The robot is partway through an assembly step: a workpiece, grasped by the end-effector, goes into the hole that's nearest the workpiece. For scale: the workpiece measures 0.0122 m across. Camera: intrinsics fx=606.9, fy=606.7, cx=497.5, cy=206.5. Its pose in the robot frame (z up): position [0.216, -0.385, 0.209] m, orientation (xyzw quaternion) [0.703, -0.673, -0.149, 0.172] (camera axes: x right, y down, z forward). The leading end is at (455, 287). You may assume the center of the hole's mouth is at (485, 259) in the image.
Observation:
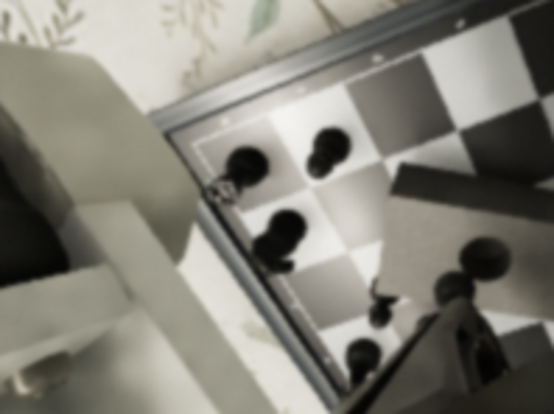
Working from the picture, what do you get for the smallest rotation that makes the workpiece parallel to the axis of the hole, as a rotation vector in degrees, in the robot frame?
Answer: [0, -1, 0]
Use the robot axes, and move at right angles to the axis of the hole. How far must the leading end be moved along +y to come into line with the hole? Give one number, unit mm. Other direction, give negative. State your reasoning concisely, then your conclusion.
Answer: Move right ≈ 8.9 mm, along [0.00, -1.00, 0.00]
Move farther from the camera ≈ -2.4 mm, along [-1.00, 0.00, 0.00]
y: 8.9 × -1.0 + -2.4 × 0.0 = -8.9 mm
So: -8.9
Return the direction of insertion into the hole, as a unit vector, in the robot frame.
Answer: [0.00, 0.00, -1.00]
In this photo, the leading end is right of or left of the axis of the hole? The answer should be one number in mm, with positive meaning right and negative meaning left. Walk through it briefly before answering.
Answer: Leading end at (455, 287), hole at (485, 259)
Gap along the axis ≈ 12.3 mm
Pushed straight in, it lands at (456, 265)
Its miss has a component of 28.6 px left
Scale that way ≈ 3.2 px/mm
Offset = 28.6 / 3.2 = 8.9 mm
So: -8.9
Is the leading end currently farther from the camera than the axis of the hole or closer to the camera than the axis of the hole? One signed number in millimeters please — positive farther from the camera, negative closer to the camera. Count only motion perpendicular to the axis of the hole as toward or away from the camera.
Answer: 2.4
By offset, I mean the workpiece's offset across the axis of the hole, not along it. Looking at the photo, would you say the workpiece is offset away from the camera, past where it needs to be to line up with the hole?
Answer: Yes
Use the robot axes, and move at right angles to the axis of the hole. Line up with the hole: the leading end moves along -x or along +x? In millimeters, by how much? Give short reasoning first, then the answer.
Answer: Move right ≈ 8.9 mm, along [0.00, -1.00, 0.00]
Move farther from the camera ≈ -2.4 mm, along [-1.00, 0.00, 0.00]
x: 8.9 × 0.0 + -2.4 × -1.0 = 2.4 mm
So: +x, 2.4 mm
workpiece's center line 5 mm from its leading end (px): (454, 297)
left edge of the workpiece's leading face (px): (434, 287)
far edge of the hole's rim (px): (484, 281)
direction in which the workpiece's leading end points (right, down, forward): [-0.02, -0.43, 0.90]
